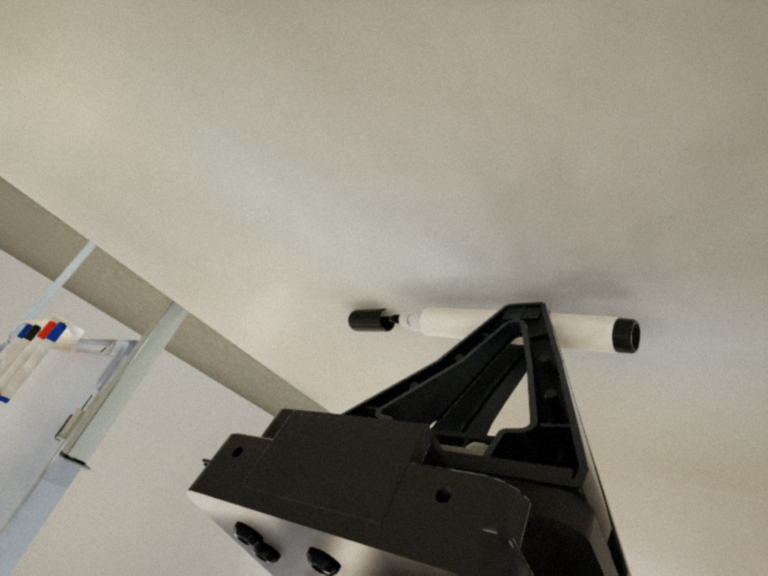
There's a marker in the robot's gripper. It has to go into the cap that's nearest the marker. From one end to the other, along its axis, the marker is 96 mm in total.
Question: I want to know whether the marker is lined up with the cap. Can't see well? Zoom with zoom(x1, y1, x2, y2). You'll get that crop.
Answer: zoom(320, 250, 450, 380)
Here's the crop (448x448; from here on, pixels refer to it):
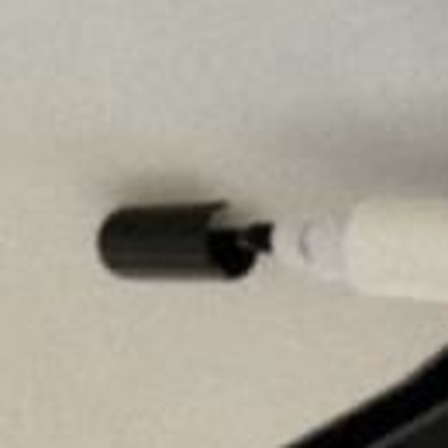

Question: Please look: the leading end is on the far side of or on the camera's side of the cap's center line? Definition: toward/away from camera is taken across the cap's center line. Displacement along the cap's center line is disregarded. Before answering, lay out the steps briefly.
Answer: Leading end at (240, 236), cap at (233, 240)
Gap along the axis ≈ 9.7 mm
Pushed straight in, it lands at (187, 237)
Its miss has a component of 46.3 px towards the camera
Scale that way ≈ 5.61 px/mm
Offset = 46.3 / 5.61 = 8.3 mm
Final answer: Camera's side

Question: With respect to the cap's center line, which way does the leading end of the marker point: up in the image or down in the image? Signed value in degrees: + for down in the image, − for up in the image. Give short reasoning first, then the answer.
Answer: Leading end at (240, 236)
20 mm back along its center line: (368, 245)
If it were straight, that would be at (363, 232)
The difference has a component of 12.8 px down in the image
At about 8.74 px/mm, that's 12.8 / 8.74 = 1.5 mm
Its rear end leans asin(1.5 / 20) = 4° that way, so its leading end points up in the image
Final answer: -4

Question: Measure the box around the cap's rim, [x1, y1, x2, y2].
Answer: [208, 206, 257, 274]

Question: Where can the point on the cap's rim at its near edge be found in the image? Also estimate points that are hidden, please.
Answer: (208, 241)

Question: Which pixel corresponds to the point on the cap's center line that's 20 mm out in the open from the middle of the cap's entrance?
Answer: (348, 237)

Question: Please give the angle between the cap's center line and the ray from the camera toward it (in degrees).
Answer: 44°

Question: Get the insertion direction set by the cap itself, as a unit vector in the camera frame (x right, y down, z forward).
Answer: [-0.69, 0.06, 0.72]

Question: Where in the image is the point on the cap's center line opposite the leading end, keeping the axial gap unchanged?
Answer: (287, 239)

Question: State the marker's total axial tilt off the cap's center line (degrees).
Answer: 5°
